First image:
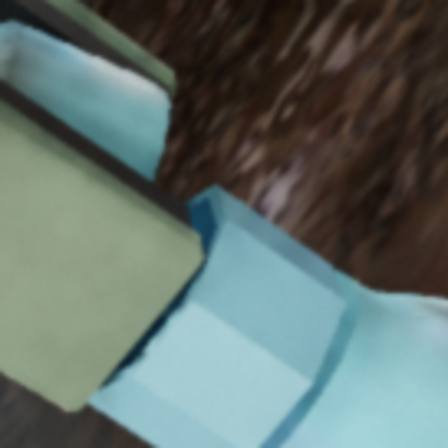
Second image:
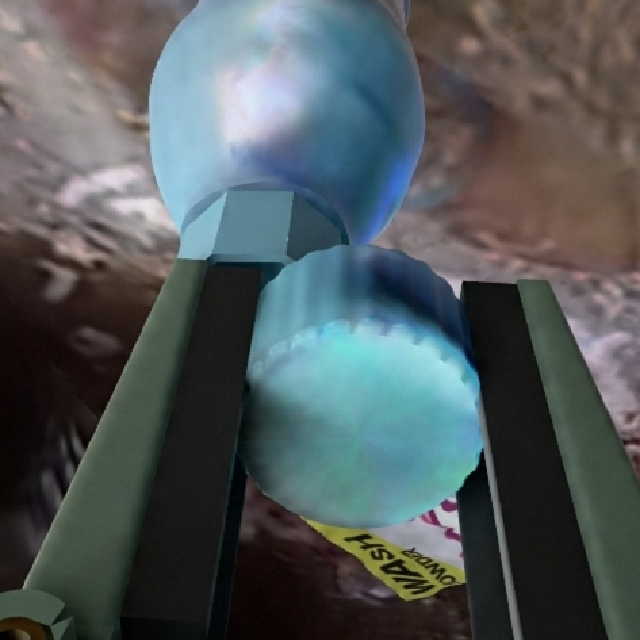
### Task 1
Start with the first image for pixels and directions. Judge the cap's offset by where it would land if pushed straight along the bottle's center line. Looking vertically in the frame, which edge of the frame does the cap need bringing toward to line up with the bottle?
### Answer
The bottom edge
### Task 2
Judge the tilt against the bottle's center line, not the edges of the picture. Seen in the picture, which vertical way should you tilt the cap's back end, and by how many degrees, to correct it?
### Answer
Up, 9°
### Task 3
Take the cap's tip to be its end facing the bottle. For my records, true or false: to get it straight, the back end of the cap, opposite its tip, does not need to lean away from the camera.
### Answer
True
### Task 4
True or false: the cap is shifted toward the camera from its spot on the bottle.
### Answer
False
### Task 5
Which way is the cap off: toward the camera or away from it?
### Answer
Away from the camera, 15 mm.
